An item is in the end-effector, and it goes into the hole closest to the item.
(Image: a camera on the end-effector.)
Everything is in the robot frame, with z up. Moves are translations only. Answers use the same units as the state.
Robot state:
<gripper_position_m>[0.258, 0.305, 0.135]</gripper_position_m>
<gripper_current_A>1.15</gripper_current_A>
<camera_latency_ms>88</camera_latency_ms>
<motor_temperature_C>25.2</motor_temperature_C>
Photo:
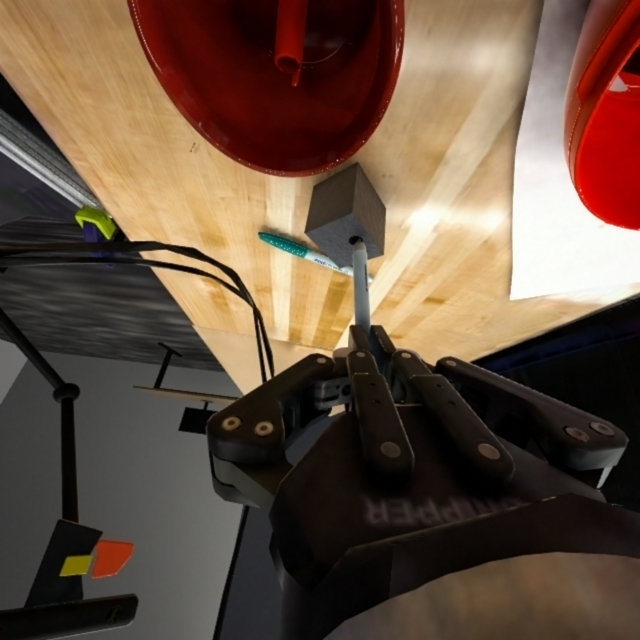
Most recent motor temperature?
25.2 C
